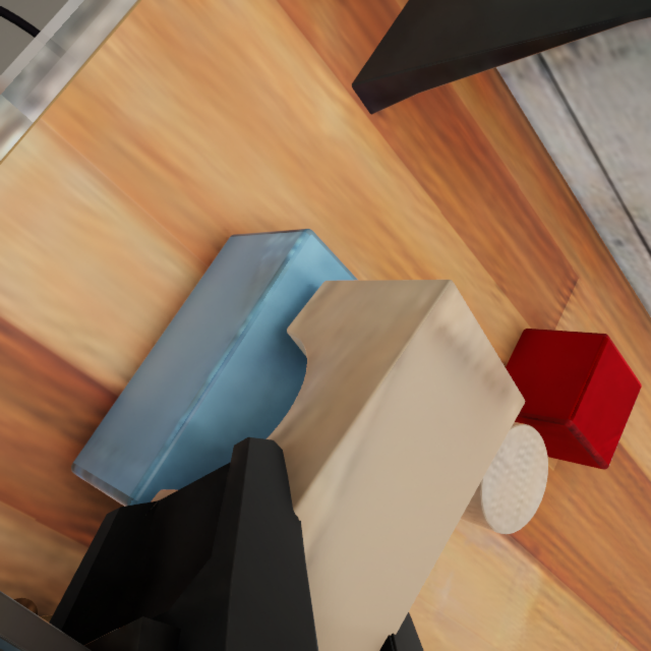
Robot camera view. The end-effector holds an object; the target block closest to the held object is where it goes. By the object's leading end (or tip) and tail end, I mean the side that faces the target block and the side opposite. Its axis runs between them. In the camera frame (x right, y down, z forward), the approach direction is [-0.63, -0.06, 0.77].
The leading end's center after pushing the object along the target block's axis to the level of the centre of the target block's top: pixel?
(252, 456)
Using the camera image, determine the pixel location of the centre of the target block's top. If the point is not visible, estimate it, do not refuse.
(277, 398)
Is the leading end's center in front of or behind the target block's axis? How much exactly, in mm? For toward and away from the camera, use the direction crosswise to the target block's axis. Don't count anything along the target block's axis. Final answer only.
in front, 1.2 mm
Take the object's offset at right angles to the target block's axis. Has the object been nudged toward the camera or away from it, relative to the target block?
Toward it
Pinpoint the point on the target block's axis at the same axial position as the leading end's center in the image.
(293, 402)
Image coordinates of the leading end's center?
(268, 462)
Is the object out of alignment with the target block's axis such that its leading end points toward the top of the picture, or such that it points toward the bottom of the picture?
down
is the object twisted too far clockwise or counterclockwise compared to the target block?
clockwise
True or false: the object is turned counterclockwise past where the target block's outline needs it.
False
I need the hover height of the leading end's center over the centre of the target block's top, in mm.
5.1 mm
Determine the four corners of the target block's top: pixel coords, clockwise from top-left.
(311, 222), (395, 316), (242, 580), (121, 507)
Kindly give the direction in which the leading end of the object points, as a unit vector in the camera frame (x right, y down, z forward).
[-0.65, -0.04, 0.76]
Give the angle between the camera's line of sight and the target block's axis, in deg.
36°
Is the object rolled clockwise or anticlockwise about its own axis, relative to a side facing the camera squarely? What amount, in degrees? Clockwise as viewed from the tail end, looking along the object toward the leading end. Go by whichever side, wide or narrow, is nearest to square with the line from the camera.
clockwise, 22°
